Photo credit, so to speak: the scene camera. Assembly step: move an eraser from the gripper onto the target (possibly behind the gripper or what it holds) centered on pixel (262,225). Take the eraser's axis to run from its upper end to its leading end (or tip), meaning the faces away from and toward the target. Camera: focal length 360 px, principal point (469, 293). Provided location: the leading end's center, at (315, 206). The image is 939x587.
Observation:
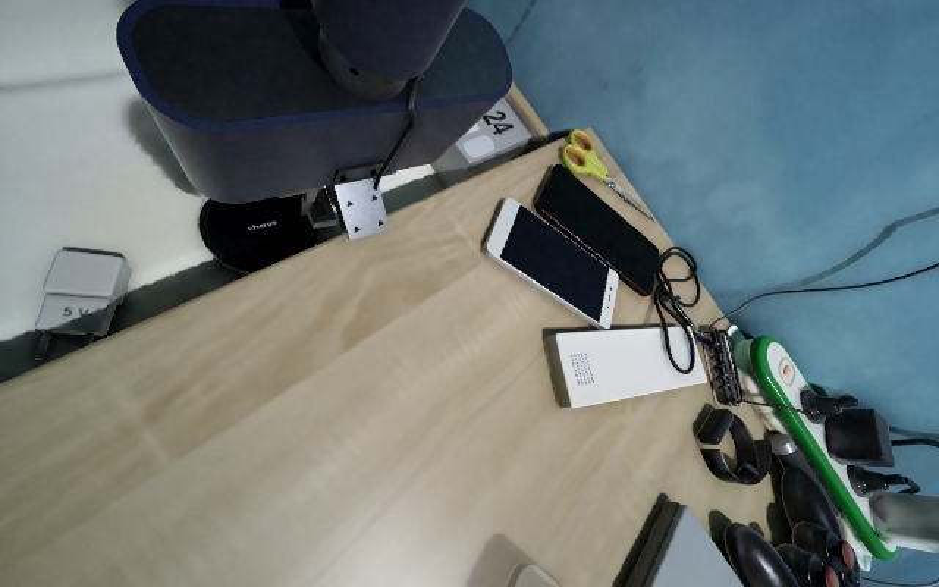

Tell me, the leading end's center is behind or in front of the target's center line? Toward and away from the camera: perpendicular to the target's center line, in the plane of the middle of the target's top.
behind
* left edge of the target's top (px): (198, 217)
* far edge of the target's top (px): (266, 181)
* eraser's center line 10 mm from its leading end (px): (316, 201)
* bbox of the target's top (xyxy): [199, 180, 318, 273]
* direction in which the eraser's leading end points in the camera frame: [-0.45, 0.28, 0.85]
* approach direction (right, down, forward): [-0.45, 0.33, 0.83]
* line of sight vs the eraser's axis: 29 deg

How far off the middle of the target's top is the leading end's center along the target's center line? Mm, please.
Unclear from this far: about 0 to 34 mm. A closer look would help.
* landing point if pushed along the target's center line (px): (313, 218)
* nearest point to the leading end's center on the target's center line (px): (261, 213)
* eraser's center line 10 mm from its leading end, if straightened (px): (317, 200)
